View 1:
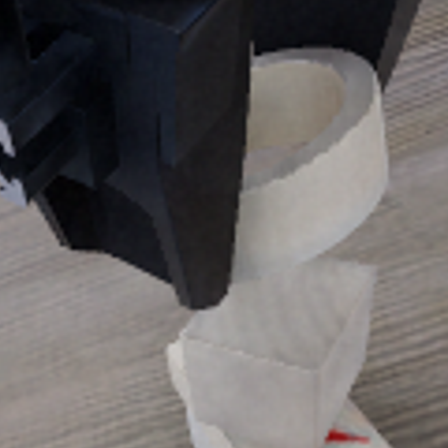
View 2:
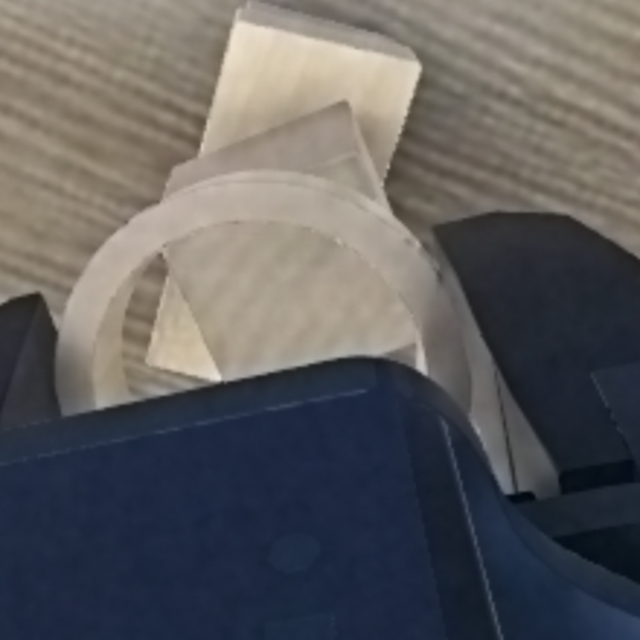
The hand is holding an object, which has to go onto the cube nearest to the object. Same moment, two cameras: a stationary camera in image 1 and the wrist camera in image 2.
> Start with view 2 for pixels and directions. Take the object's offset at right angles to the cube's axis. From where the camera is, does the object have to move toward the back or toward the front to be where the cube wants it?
back
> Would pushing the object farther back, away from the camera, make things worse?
No
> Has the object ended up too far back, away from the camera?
No
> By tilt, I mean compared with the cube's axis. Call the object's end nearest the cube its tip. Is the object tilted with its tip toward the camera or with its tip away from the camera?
It's tilted 12° with its tip away from the camera.
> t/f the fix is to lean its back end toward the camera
false
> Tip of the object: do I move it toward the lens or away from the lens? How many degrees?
Toward the lens, 12°
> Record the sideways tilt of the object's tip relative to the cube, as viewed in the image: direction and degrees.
Right, 3°
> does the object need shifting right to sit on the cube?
yes
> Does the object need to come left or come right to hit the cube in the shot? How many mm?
Right, 3 mm
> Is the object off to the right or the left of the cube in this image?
The left
